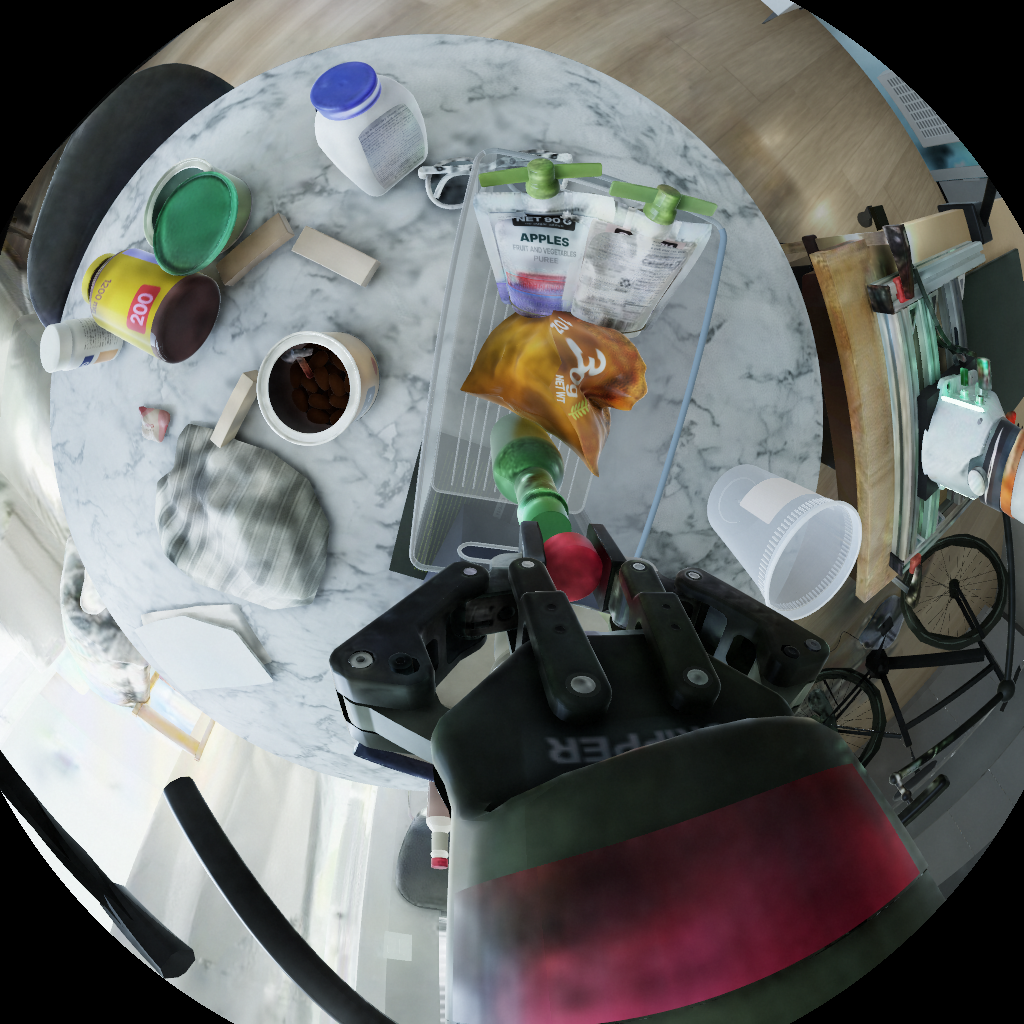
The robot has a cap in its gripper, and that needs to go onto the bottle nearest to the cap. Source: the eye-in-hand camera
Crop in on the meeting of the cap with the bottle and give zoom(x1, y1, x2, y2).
zoom(510, 480, 630, 600)
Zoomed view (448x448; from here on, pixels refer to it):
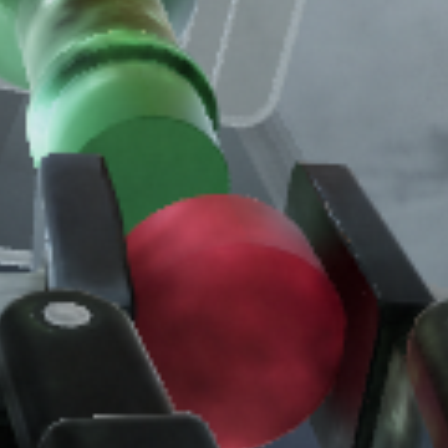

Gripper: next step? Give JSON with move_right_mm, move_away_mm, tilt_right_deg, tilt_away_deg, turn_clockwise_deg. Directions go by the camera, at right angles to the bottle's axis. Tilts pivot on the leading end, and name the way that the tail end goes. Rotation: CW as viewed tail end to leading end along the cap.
{"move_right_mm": -2.9, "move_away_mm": 0.9, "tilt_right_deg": -1, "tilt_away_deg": 4, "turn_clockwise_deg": 0}
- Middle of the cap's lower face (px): (209, 296)
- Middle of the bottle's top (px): (146, 194)
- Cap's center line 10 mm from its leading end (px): (227, 340)
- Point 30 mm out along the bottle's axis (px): (190, 324)
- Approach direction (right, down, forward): [-0.07, -0.41, 0.91]
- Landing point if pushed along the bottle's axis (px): (166, 180)
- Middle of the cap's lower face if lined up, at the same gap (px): (185, 311)
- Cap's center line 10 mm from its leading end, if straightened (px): (227, 347)
